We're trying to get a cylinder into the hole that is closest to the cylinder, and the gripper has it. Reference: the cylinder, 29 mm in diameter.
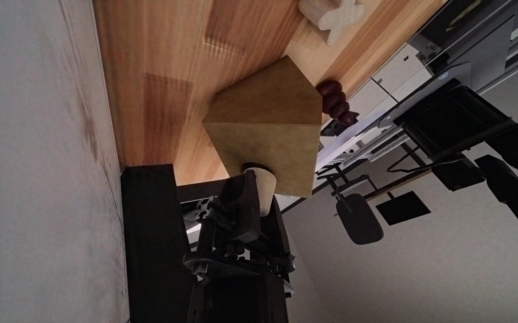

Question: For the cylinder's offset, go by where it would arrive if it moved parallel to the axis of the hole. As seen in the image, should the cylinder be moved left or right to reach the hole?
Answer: Left
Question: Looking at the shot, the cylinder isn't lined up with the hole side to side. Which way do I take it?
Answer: Left
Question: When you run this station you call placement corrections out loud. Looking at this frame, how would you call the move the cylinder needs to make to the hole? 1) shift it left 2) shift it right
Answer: 1
